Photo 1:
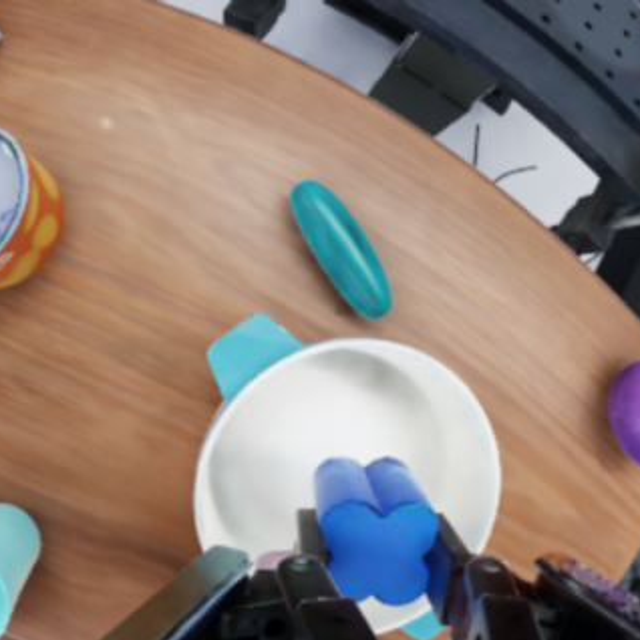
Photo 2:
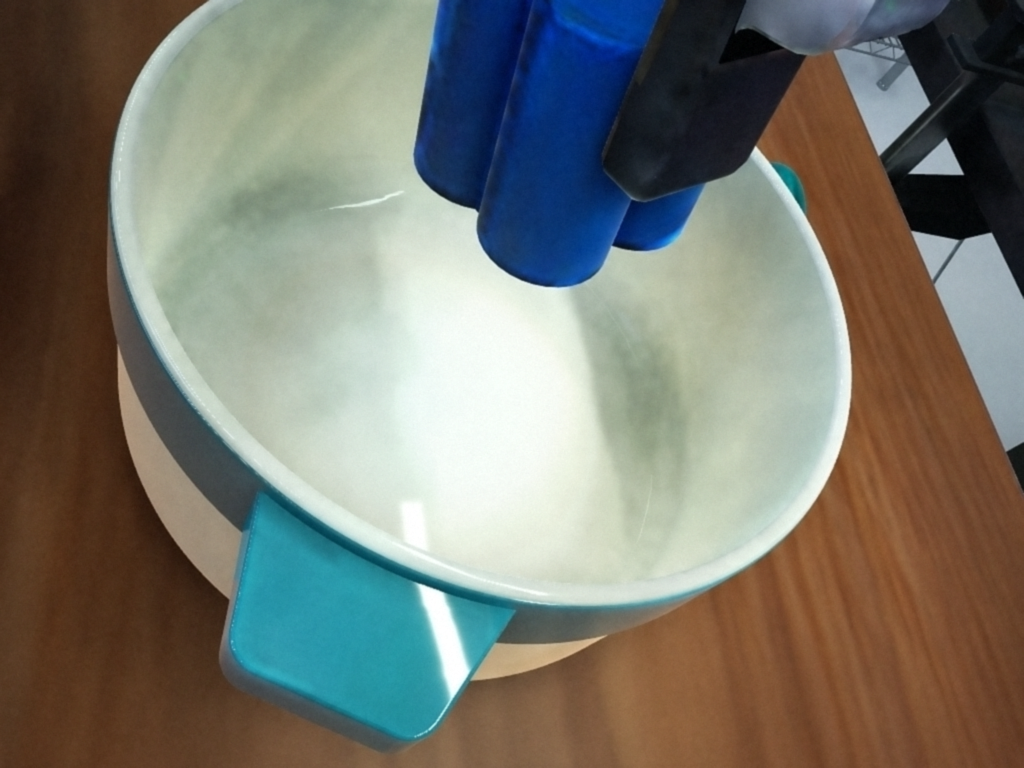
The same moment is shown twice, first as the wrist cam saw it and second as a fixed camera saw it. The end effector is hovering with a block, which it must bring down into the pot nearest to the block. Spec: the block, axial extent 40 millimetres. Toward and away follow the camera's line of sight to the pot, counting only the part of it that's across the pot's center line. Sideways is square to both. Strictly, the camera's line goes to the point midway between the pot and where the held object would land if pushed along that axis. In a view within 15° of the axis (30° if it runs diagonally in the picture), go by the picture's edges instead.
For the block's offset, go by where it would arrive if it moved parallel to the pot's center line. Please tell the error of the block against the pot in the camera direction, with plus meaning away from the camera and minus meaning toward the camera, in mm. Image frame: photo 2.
+3.0 mm
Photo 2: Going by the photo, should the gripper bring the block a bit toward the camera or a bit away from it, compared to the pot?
A bit toward the camera, 3.0 mm.
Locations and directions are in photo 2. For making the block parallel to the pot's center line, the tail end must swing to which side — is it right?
yes
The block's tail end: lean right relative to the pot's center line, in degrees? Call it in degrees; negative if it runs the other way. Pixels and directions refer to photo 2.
-10
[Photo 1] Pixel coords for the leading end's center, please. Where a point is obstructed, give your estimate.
(360, 502)
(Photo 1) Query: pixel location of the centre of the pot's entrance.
(359, 504)
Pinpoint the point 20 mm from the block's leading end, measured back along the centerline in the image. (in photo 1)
(368, 527)
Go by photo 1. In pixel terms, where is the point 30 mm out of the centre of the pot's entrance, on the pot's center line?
(384, 533)
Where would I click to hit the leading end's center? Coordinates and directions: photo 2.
(550, 186)
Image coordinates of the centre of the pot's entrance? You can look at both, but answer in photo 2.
(529, 222)
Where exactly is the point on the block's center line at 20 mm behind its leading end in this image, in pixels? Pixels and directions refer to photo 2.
(586, 80)
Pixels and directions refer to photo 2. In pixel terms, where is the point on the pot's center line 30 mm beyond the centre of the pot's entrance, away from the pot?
(615, 80)
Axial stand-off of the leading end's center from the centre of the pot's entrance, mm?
5.9 mm
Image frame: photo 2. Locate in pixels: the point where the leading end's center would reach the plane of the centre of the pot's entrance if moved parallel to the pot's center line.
(535, 211)
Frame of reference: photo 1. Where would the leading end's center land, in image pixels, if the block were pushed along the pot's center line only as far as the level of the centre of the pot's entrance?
(356, 497)
